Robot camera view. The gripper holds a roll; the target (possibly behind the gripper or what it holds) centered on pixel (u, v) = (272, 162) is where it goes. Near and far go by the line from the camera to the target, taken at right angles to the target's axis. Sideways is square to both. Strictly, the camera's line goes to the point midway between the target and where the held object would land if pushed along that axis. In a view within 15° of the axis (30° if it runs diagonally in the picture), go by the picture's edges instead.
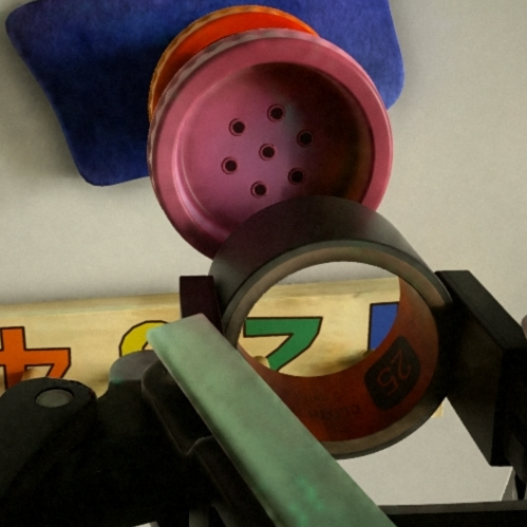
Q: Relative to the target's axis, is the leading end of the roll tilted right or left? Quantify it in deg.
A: 0°
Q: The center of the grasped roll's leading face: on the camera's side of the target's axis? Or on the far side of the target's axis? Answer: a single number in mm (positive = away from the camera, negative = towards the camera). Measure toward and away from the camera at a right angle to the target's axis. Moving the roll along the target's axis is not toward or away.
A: 30.3
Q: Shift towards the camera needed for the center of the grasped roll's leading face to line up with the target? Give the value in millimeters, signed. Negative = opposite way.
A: 30.3
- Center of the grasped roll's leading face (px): (312, 298)
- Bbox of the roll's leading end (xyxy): [204, 194, 420, 393]
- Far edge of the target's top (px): (319, 264)
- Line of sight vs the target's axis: 17°
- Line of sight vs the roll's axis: 26°
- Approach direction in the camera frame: [-0.03, -0.36, 0.93]
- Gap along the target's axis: 2.6 mm
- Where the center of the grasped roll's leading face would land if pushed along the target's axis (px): (310, 293)
